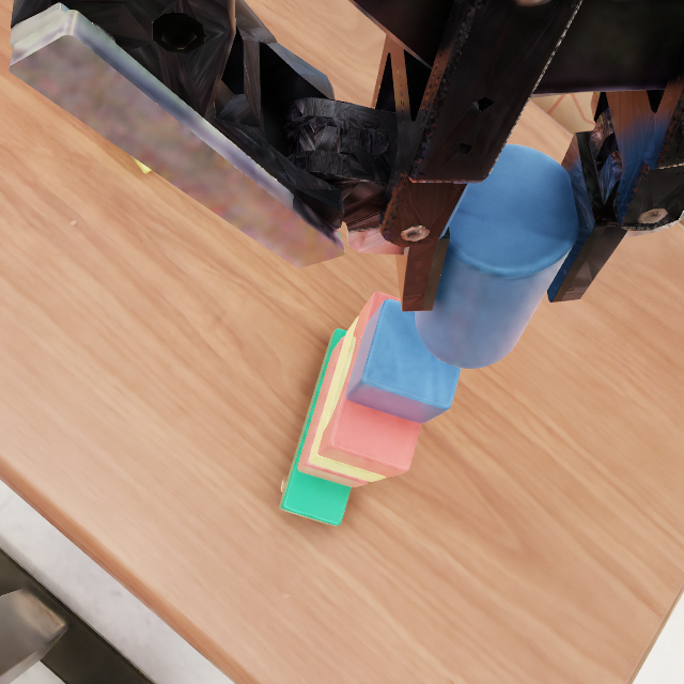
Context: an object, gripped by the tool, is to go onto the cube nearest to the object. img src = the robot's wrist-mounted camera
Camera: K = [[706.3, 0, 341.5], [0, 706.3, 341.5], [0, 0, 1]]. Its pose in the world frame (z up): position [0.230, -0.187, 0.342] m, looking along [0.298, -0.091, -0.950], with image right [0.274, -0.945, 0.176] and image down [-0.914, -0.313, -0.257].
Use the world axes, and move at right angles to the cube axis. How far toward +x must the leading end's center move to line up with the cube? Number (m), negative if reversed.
-0.0050
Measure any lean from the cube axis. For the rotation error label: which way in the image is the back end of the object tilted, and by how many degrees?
Left, 12°
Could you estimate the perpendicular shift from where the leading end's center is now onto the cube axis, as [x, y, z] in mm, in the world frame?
[-5.0, 5.4, 0.0]
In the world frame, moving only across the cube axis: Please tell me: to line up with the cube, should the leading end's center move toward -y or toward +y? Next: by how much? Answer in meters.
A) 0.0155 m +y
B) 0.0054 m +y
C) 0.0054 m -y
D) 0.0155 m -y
B
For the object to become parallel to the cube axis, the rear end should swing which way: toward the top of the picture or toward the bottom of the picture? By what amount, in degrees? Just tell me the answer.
Down, 4°
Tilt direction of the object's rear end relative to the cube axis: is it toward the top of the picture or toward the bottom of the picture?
Up
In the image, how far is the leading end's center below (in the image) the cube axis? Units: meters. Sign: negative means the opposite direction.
-0.0033
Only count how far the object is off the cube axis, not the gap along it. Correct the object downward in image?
Yes
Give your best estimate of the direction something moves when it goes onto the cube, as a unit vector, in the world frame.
[0.00, 0.00, -1.00]
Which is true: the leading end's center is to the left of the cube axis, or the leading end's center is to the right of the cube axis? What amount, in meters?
Right, 0.0066 m
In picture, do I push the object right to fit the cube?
No
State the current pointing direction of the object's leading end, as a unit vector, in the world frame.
[-0.01, -0.22, -0.98]
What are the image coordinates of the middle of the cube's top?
(418, 352)
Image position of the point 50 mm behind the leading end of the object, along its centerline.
(499, 232)
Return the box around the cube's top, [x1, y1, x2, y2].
[360, 295, 473, 411]
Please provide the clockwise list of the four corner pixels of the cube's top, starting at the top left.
(385, 295), (473, 324), (452, 411), (360, 381)
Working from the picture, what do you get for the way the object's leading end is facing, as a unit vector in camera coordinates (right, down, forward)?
[0.03, 0.33, 0.94]
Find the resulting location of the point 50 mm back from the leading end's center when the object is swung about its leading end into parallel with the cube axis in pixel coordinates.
(549, 250)
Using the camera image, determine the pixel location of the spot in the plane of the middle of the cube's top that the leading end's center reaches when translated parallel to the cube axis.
(438, 343)
